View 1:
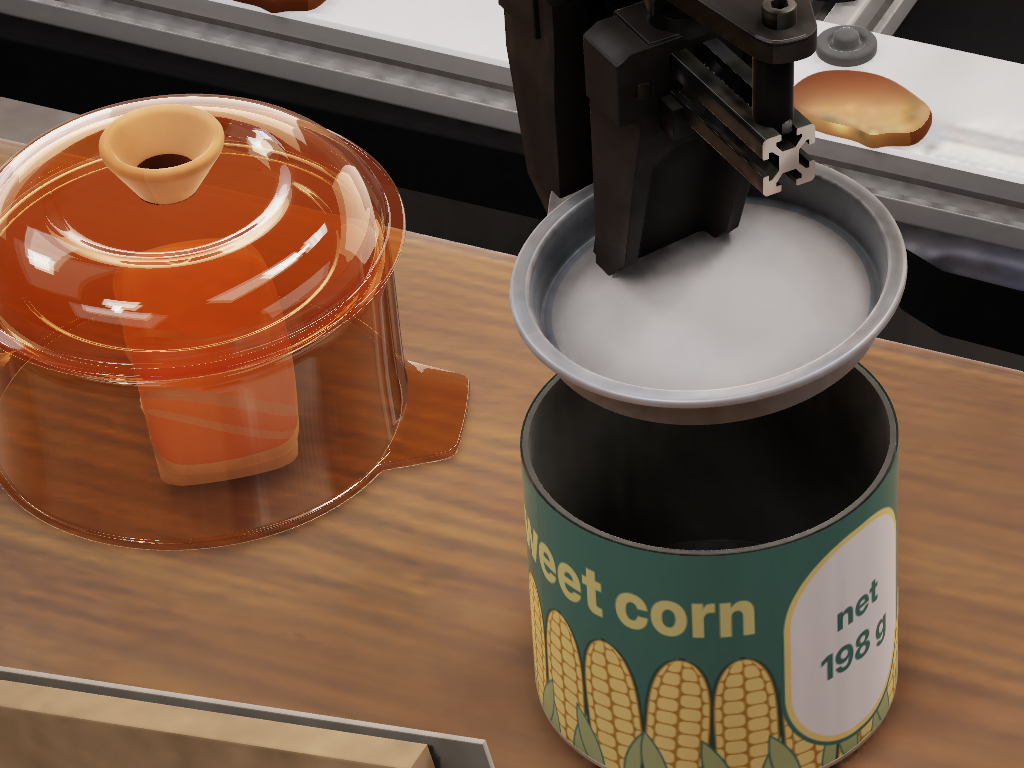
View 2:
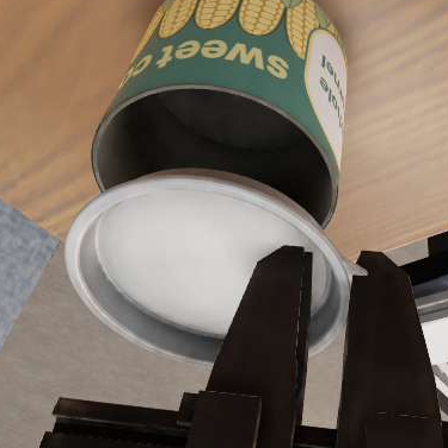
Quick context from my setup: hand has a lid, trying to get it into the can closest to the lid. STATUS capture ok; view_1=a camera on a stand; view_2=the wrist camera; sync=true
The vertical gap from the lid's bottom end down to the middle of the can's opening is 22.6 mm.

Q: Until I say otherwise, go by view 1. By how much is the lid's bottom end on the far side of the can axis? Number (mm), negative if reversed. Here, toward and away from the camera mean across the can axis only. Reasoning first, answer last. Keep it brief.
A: View 1: leading end at (711, 310), can at (709, 435)
View 2: leading end at (215, 263), can at (214, 185)
Let g be the gap along the axis, d the offset away from view 1's camera, and s the offset to the right in view 1
s ≈ 1.0 mm
In view 1 it looks 21.1 mm out along the axis: 0.79 g + 0.62 d = 21.1
In view 2 it looks 5.1 mm across the axis (right is positive): 0.97 d - 0.24 s = 5.1
Solving: g = 22.4 mm, d = 5.5 mm
Answer: 5.5
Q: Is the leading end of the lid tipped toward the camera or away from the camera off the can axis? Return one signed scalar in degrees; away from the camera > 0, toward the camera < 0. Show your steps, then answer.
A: Leading end at (711, 310)
10 mm back along its center line: (706, 264)
If it were straight, that would be at (710, 262)
The difference has a component of 1.9 px toward the camera
At about 3.5 px/mm, that's 1.9 / 3.5 = 0.5 mm
Its tail end leans asin(0.5 / 10) = 3° that way, so its leading end points away from the camera
Answer: 3
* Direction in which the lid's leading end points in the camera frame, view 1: [0.13, 0.76, 0.64]
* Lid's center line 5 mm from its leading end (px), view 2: (210, 278)
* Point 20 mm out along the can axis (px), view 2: (198, 244)
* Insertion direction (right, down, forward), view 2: [0.11, -0.74, 0.67]
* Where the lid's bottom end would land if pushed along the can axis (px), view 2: (231, 196)
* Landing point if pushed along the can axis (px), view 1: (714, 415)
